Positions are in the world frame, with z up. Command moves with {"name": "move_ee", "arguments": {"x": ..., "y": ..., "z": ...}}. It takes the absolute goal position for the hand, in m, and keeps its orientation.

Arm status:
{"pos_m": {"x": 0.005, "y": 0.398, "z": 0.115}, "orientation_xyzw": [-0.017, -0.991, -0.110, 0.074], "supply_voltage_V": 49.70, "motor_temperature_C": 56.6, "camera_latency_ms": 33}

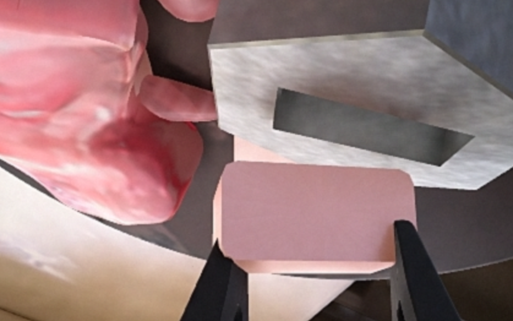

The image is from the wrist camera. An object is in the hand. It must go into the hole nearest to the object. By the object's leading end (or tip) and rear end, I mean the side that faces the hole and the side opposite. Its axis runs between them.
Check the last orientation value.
[-0.017, -0.991, -0.110, 0.074]
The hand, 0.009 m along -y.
{"name": "move_ee", "arguments": {"x": 0.005, "y": 0.389, "z": 0.115}}
